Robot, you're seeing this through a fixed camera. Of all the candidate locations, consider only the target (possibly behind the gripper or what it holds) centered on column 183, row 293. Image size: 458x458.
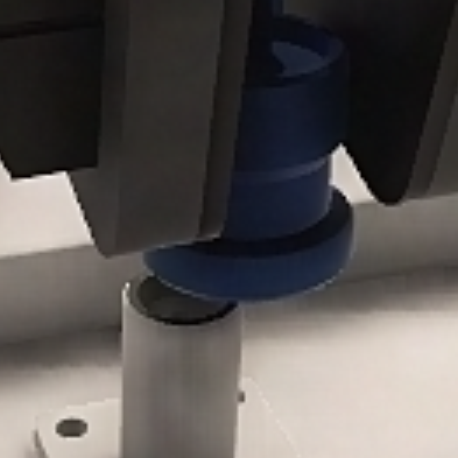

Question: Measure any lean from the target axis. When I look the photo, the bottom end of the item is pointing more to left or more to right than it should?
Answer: right

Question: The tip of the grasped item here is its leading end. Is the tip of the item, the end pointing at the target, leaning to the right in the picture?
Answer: Yes

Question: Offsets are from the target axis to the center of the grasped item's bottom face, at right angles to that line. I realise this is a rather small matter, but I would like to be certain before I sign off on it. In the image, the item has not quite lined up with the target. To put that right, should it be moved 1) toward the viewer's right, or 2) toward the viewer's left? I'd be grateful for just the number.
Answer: 2

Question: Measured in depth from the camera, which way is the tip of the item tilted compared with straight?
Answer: Toward the camera

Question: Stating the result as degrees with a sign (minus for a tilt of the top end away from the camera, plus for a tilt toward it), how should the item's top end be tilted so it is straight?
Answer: +3.9°

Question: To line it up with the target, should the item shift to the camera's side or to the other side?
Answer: the camera's side

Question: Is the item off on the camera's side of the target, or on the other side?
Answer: the other side
